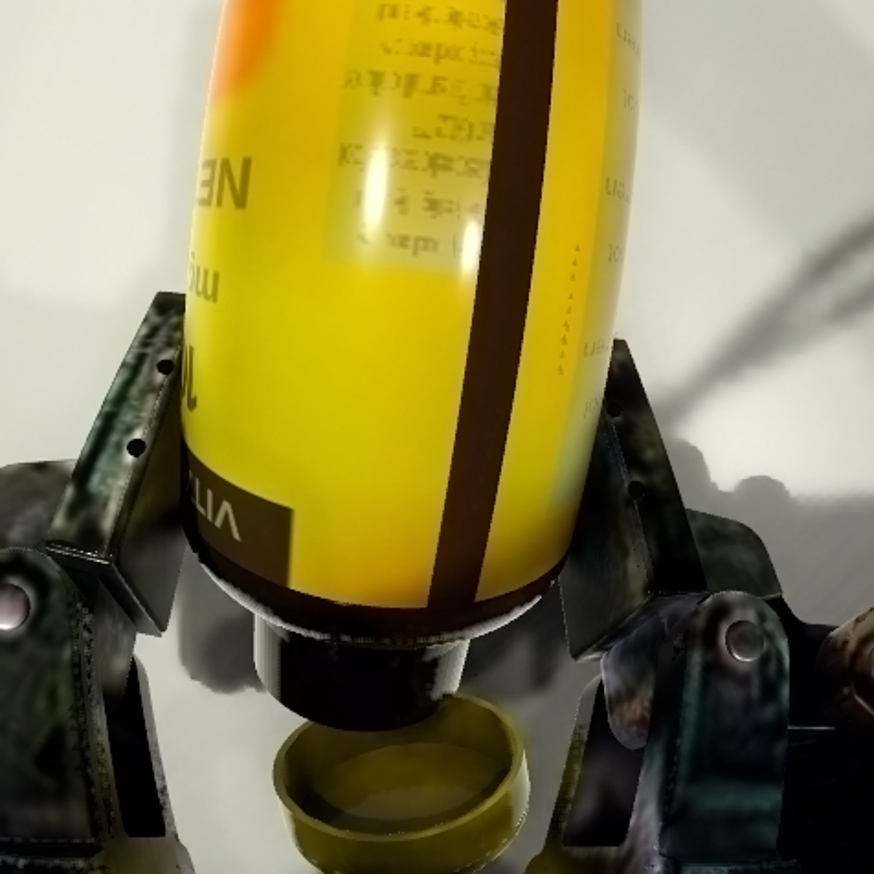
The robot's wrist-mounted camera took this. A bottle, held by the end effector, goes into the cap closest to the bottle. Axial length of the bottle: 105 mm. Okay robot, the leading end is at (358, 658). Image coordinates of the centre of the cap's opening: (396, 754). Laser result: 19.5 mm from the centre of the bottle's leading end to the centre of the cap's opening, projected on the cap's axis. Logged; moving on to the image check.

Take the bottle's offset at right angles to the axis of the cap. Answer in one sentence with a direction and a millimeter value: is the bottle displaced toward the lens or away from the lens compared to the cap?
It is displaced 1.5 mm away from the lens.
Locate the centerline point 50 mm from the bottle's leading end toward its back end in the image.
(398, 331)
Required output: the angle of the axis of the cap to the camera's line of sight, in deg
50 deg
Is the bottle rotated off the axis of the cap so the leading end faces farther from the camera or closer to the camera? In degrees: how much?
farther, 13 deg
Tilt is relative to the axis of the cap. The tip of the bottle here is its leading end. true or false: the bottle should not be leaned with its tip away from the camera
true
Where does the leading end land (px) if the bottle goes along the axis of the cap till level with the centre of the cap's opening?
(378, 752)
